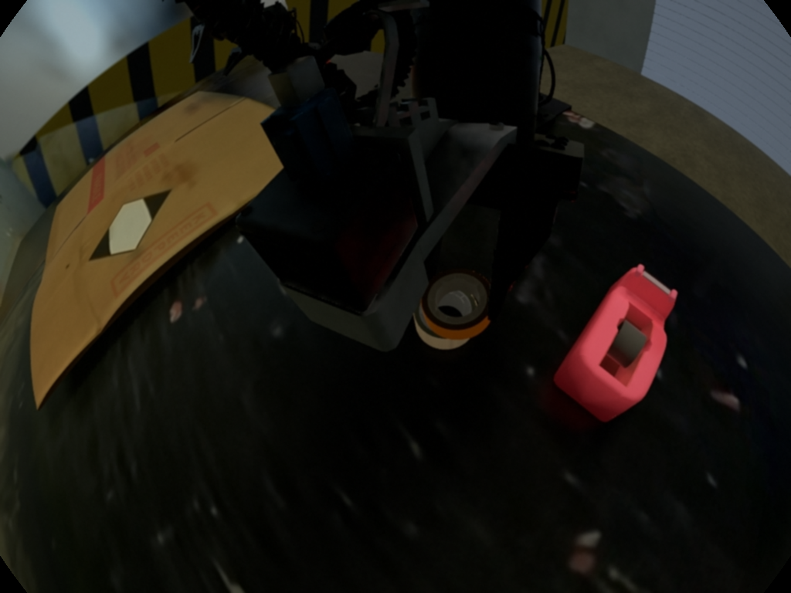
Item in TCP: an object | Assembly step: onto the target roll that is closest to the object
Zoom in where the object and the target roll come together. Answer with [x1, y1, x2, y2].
[360, 230, 510, 380]
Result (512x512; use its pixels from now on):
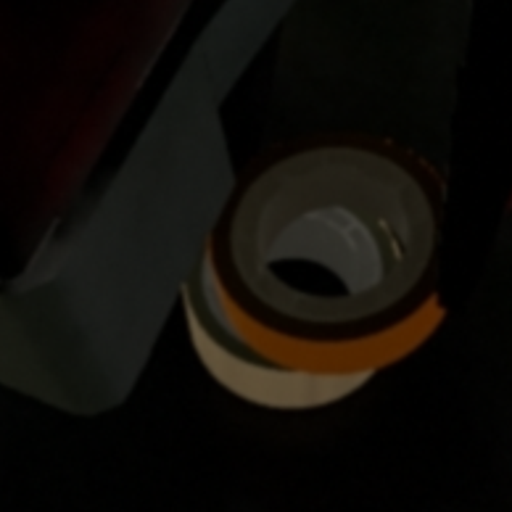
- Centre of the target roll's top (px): (292, 272)
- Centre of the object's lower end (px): (336, 267)
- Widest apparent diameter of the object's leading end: 238 px
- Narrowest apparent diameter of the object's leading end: 206 px
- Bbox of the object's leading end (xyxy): [218, 168, 455, 376]
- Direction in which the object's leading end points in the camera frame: [0.22, 0.53, 0.82]
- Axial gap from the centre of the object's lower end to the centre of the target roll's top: 12.9 mm
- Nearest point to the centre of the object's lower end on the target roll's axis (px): (291, 238)
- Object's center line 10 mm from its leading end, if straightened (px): (337, 239)
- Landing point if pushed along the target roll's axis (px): (334, 300)
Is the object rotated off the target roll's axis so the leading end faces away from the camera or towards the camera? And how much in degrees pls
2° towards
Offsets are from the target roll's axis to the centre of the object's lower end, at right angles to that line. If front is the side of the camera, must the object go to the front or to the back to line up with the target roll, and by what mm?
To the back, 5.8 mm.
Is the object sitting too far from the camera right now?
No
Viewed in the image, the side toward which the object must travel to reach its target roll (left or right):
Left
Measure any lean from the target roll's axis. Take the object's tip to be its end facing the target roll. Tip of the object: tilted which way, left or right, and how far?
5° to the right
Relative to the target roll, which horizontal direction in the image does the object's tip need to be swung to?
Left
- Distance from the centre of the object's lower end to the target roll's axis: 9.9 mm
